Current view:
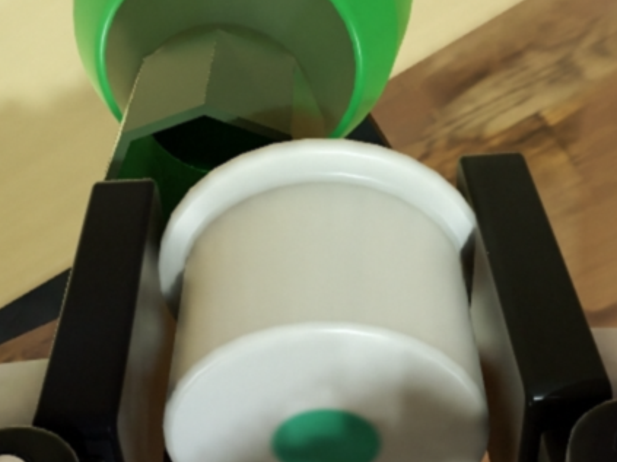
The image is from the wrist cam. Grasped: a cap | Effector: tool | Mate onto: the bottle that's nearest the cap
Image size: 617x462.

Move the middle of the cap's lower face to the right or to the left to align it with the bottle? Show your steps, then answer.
Leading end at (323, 269), bottle at (211, 202)
Gap along the axis ≈ 18.1 mm
Pushed straight on, it lands at (323, 174)
Its miss has a component of 109.4 px to the right
Scale that way ≈ 7.88 px/mm
Offset = 109.4 / 7.88 = 13.9 mm
=> Left
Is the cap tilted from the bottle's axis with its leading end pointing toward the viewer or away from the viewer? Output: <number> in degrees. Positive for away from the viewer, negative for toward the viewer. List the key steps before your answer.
If it were straight, the cap would be seen about 41° from end-on
It's seen about 43° from end-on
Its tail end leans 43 - 41 = 2° away from the viewer, so its leading end points toward the viewer
=> -2
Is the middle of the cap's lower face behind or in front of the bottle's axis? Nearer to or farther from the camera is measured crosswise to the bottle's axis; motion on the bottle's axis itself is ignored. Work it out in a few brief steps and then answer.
Leading end at (323, 269), bottle at (211, 202)
Gap along the axis ≈ 18.1 mm
Pushed straight on, it lands at (323, 174)
Its miss has a component of 37.3 px toward the viewer
Scale that way ≈ 6.34 px/mm
Offset = 37.3 / 6.34 = 5.9 mm
=> In front
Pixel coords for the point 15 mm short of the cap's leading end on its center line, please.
(324, 373)
